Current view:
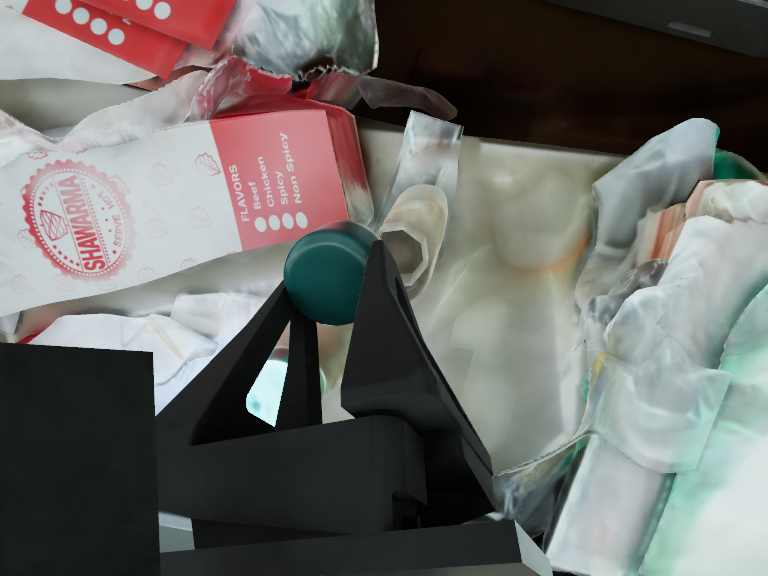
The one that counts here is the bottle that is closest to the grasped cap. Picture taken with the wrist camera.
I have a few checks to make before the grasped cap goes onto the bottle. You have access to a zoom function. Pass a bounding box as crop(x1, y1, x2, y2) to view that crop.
crop(220, 150, 430, 360)
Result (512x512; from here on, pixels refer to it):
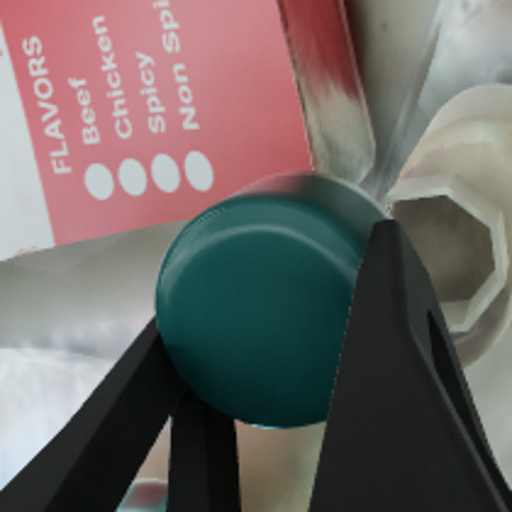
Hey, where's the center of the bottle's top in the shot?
[427, 263]
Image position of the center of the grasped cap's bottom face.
[307, 279]
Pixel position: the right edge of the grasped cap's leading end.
[415, 284]
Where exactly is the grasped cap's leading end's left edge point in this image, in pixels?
[204, 274]
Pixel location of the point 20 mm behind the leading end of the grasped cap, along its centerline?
[270, 315]
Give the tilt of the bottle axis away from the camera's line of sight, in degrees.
14°
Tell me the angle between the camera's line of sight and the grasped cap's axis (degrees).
22°
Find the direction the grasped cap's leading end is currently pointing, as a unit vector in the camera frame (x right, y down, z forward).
[0.19, -0.31, 0.93]
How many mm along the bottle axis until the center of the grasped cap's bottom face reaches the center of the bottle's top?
Hard to tell when looking along the axis: probably 12 to 33 mm. A side view would settle it.
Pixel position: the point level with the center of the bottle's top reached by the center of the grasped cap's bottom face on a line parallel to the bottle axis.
[342, 242]
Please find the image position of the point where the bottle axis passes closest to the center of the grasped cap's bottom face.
[406, 304]
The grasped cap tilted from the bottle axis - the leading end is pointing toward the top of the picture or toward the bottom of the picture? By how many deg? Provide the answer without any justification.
Up, 2°
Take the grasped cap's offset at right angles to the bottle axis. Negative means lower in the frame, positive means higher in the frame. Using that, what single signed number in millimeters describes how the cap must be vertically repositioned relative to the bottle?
-3.7 mm
